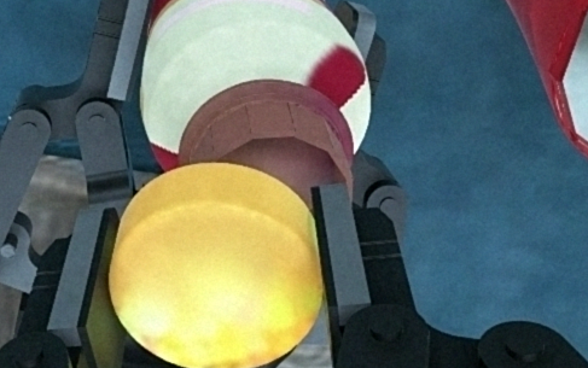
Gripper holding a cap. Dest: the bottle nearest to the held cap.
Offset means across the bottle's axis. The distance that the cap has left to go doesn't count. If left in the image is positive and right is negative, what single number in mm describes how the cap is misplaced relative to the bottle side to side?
+11.7 mm
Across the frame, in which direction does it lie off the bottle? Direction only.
left
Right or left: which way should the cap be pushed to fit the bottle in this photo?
It should be pushed to the right.
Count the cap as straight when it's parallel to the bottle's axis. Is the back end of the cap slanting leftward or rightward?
It slants leftward.
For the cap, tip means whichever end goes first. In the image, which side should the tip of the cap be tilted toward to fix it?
Left
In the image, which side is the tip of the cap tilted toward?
Right
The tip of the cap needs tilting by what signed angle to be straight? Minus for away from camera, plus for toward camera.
+2°
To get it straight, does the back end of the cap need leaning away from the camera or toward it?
Away from the camera
